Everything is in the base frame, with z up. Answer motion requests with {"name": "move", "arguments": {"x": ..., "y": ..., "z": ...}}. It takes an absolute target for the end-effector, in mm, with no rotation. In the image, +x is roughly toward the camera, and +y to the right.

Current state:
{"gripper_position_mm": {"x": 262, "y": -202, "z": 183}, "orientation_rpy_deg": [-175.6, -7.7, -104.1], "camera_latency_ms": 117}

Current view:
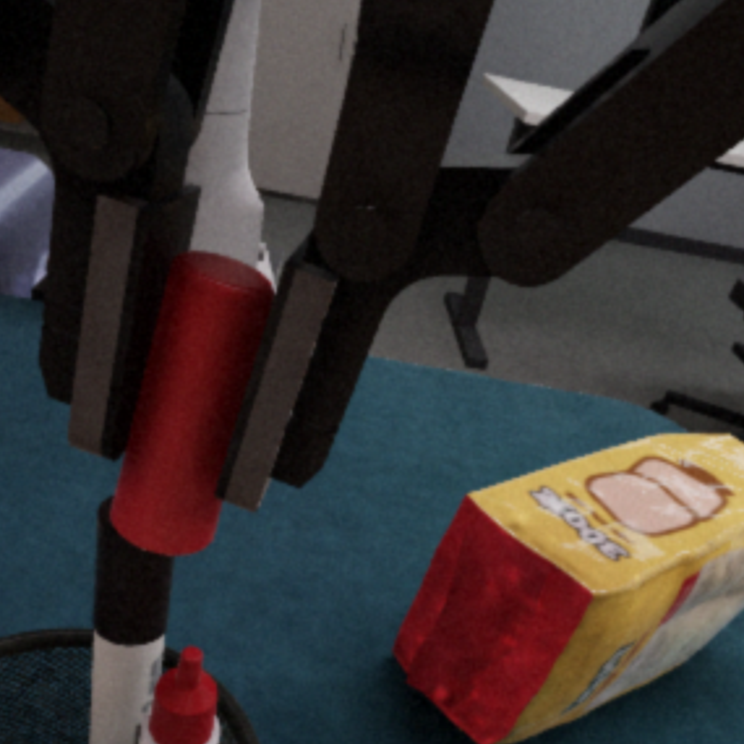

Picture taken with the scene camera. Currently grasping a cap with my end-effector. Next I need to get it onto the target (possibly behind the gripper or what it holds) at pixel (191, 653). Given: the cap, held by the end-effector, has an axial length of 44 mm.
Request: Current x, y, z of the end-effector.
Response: {"x": 262, "y": -202, "z": 183}
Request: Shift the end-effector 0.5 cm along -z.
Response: {"name": "move", "arguments": {"x": 262, "y": -202, "z": 178}}
